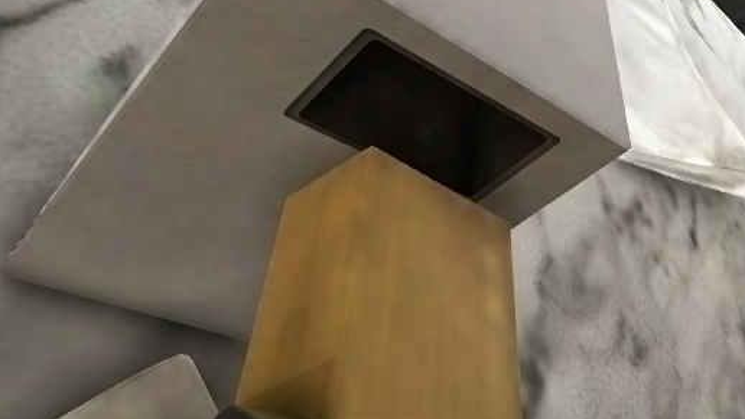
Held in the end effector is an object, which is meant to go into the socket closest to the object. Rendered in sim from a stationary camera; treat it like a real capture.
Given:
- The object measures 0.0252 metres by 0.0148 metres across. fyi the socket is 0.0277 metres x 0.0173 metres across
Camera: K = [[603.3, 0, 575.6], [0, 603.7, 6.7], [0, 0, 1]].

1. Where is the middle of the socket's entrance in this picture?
(428, 127)
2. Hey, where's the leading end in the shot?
(406, 210)
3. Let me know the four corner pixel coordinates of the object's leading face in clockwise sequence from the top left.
(284, 196), (372, 142), (512, 222), (432, 263)
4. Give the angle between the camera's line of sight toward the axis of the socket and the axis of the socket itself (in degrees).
50 deg
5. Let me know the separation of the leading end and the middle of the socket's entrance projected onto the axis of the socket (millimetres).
7.3 mm
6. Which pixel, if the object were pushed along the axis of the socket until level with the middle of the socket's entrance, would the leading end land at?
(414, 163)
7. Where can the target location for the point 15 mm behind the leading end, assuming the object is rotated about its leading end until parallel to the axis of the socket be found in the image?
(385, 330)
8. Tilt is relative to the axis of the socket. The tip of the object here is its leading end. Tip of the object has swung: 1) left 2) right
1
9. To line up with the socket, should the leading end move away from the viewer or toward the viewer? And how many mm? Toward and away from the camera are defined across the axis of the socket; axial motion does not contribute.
toward, 7.8 mm
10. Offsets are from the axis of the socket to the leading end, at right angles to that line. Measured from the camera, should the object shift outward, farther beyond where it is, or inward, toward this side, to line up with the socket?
Inward
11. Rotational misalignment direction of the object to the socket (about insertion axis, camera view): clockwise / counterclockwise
clockwise
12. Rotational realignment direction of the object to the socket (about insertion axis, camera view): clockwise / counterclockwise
counterclockwise
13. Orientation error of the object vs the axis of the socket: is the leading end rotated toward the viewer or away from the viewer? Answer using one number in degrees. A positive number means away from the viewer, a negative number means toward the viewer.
-1
